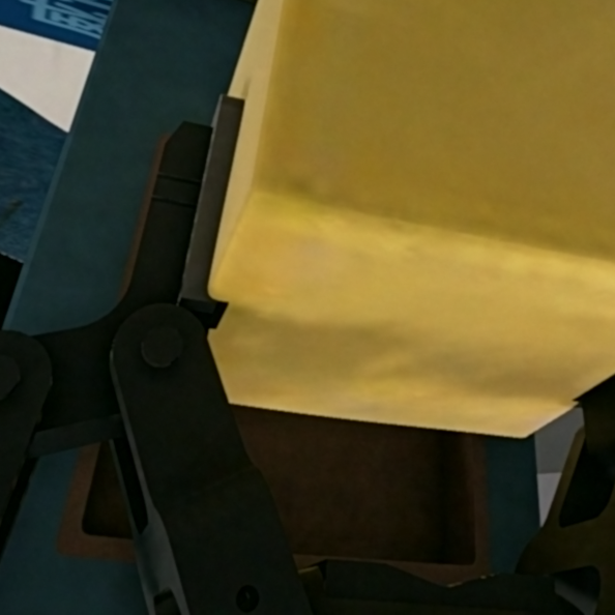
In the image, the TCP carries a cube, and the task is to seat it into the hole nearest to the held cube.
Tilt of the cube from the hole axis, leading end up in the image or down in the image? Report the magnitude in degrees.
6 degrees down

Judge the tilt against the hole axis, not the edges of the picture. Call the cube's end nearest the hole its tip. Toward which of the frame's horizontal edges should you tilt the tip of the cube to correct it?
Toward the top edge

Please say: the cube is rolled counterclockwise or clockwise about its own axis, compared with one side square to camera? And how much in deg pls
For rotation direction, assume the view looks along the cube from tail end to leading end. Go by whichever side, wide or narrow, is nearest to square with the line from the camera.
28 degrees counterclockwise

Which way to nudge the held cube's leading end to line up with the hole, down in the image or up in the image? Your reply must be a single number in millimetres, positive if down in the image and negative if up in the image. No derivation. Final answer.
18

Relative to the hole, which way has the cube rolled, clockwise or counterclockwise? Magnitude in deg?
0 degrees

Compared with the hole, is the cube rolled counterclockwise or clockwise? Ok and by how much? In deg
0 degrees

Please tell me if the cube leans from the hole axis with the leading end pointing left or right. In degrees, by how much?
5 degrees right

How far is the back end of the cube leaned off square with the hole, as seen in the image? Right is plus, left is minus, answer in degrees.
-5°

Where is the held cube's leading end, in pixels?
[362, 255]

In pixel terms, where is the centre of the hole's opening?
[313, 345]

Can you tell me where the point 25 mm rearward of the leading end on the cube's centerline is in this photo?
[402, 195]

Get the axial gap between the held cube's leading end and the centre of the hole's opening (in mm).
10

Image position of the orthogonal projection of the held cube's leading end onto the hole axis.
[330, 332]

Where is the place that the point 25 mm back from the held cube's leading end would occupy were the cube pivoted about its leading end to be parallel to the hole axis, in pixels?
[413, 208]

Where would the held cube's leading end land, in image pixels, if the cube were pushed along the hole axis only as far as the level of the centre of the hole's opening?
[346, 270]
